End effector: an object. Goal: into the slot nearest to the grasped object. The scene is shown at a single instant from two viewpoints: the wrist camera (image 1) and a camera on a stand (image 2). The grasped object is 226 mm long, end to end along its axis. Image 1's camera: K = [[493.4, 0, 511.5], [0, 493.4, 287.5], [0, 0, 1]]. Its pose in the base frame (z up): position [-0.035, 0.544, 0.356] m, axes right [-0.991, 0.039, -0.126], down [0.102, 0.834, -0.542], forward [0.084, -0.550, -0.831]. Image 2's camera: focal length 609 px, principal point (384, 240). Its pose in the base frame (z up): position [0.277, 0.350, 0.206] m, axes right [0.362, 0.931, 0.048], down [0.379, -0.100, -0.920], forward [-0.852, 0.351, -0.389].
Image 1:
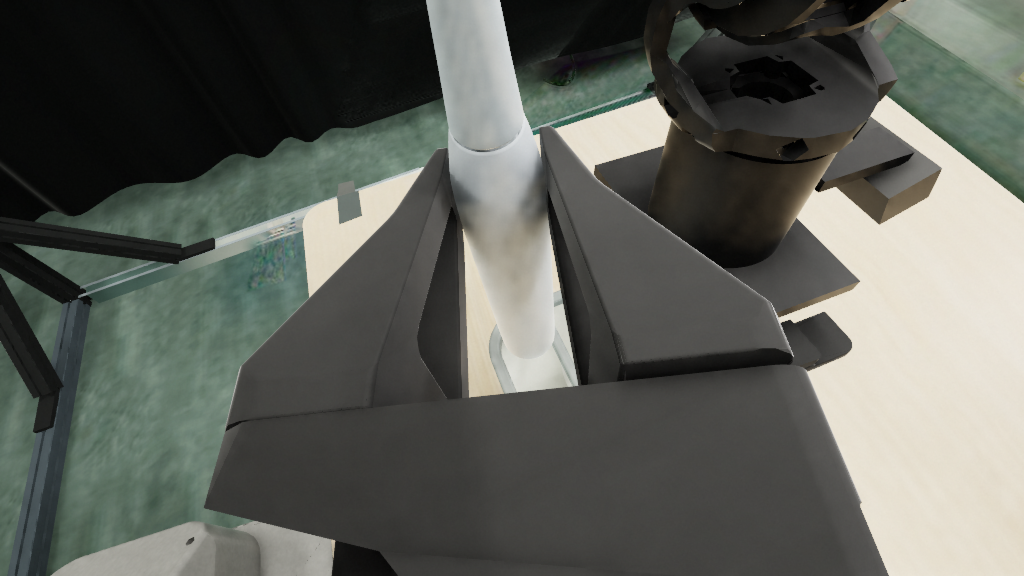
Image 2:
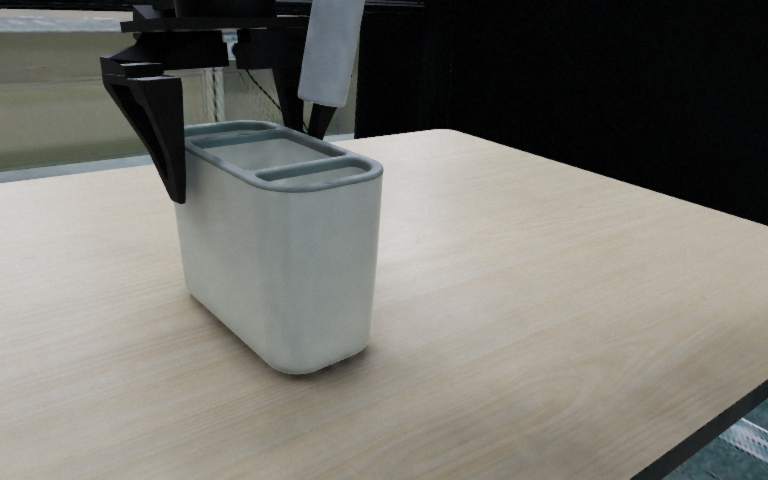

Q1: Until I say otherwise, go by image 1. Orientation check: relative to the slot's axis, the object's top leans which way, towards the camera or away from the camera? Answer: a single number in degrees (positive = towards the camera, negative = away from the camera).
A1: 11
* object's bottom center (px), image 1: (528, 335)
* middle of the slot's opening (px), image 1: (535, 366)
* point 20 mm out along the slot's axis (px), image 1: (531, 350)
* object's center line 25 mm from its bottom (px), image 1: (525, 317)
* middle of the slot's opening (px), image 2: (321, 170)
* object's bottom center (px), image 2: (321, 102)
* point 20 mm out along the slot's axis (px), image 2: (321, 133)
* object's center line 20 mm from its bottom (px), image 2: (328, 61)
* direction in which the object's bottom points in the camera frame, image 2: [-0.21, 0.93, 0.30]
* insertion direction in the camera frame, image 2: [-0.05, 0.92, 0.39]
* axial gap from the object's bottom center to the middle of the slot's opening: 3.6 cm
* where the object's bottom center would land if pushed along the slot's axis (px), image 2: (320, 170)
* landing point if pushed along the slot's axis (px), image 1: (535, 366)
